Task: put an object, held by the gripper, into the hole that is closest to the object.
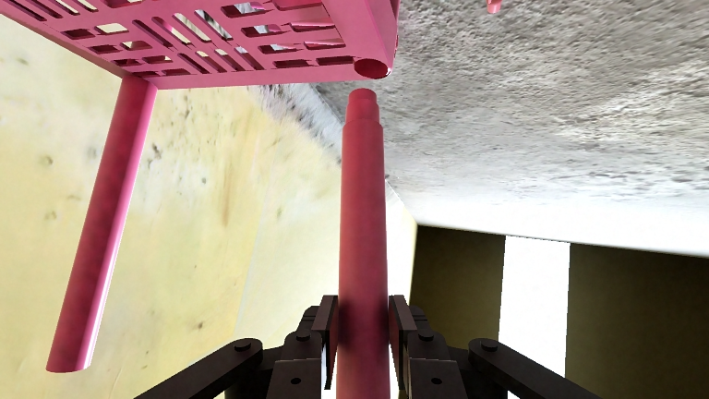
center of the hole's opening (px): (370, 68)
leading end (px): (362, 97)
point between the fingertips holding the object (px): (363, 321)
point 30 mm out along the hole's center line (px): (364, 114)
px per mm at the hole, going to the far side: 0.9
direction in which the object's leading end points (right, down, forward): [0.01, -0.93, 0.37]

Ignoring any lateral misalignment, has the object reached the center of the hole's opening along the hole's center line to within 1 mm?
no
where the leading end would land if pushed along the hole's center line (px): (366, 73)

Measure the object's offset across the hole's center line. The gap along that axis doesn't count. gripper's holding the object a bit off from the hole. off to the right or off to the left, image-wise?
to the left

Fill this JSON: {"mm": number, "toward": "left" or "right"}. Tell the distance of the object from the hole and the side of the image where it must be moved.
{"mm": 2, "toward": "right"}

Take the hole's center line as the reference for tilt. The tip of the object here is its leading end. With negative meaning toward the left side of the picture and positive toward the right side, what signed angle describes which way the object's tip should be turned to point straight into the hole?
+7.0°

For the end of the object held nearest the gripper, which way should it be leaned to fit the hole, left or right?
left

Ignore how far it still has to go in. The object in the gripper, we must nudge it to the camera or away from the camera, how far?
To the camera, 7 mm.

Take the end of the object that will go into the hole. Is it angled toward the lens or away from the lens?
Away from the lens

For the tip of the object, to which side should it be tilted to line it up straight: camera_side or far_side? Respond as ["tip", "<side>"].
["tip", "camera_side"]
